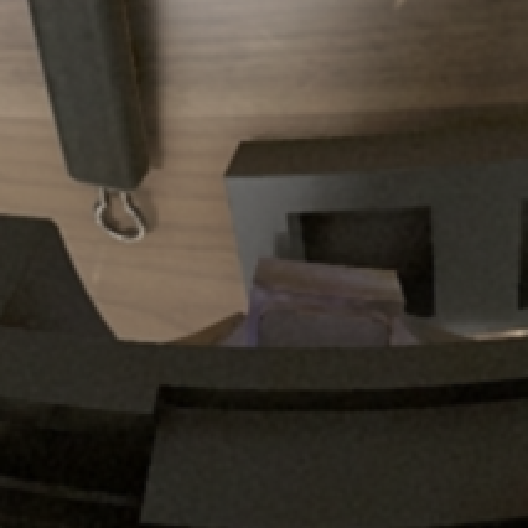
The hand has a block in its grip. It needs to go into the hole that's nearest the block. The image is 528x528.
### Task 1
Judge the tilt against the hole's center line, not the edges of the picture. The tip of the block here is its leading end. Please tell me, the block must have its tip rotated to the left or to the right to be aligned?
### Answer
To the right.

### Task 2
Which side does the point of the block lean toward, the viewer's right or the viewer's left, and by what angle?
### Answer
The viewer's left, 5°

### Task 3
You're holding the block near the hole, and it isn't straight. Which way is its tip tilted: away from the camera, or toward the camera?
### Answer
away

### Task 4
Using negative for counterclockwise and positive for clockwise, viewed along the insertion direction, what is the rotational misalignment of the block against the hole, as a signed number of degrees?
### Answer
+13°

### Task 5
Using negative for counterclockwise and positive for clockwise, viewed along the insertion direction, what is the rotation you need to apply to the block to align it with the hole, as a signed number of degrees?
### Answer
-13°

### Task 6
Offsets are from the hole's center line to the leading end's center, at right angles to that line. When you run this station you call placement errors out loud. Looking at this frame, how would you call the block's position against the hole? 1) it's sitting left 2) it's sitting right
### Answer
1

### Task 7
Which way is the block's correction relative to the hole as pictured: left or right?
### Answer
Right

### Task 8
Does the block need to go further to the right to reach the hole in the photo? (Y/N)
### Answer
Y

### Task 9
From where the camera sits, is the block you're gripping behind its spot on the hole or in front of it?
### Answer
Behind

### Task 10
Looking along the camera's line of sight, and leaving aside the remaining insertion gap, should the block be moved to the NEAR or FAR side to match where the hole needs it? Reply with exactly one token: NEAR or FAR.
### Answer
NEAR

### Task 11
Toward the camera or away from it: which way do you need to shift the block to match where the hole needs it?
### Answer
Toward
